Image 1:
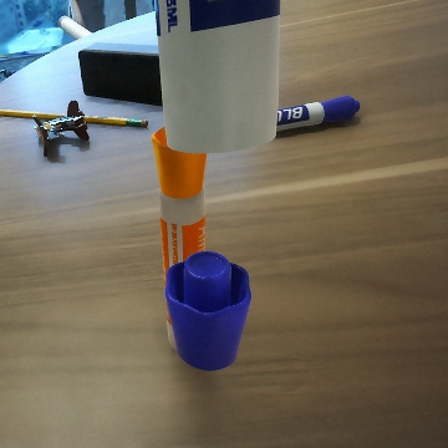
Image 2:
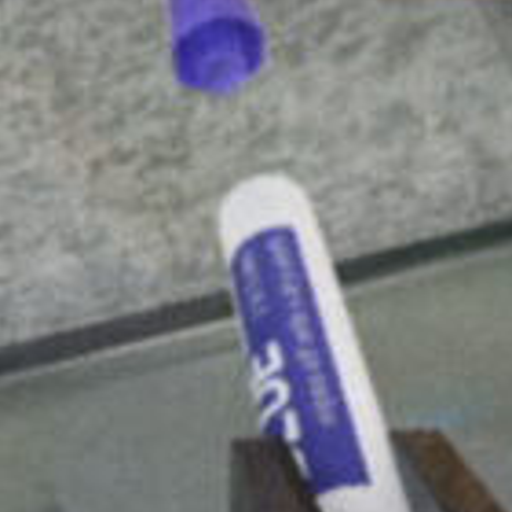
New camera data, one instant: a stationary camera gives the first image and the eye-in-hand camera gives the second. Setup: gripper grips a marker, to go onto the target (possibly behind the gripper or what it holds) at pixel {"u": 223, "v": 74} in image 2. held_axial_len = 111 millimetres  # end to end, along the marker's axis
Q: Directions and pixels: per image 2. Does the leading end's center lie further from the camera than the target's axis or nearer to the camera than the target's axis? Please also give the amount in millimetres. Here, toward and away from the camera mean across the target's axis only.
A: Further, 6 mm

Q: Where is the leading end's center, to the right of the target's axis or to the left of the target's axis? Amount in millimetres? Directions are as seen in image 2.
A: Right, 1 mm

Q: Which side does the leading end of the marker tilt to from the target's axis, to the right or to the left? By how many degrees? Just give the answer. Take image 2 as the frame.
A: 0 deg

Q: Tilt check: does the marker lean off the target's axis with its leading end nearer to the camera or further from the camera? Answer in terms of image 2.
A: Further

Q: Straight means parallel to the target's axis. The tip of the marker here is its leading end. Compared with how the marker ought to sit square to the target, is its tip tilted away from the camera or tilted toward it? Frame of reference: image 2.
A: Away from the camera

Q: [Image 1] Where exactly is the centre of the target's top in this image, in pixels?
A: [207, 264]

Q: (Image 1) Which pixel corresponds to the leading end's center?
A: [219, 139]

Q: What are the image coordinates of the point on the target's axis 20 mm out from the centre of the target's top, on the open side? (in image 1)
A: [208, 189]

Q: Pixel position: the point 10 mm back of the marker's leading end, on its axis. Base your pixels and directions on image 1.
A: [217, 77]

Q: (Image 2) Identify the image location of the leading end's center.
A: [264, 215]

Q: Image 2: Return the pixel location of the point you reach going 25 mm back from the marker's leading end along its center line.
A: [285, 293]

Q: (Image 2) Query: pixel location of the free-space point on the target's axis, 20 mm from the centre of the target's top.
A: [241, 142]

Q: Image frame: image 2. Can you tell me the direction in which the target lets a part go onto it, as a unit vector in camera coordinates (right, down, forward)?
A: [-0.10, -0.80, 0.59]

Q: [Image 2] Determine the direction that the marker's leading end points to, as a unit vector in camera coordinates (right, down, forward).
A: [-0.03, -0.65, 0.76]

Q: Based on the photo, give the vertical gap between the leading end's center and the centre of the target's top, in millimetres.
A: 34 mm

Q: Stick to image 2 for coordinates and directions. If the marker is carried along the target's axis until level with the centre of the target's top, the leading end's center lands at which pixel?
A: [231, 95]

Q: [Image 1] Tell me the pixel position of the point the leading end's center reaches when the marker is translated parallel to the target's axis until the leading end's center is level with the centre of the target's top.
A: [215, 283]

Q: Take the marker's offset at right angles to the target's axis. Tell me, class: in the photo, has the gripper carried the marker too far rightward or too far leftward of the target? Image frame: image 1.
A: It has carried it too far rightward.

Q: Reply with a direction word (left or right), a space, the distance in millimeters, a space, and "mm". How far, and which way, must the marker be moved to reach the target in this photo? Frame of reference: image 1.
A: left 2 mm
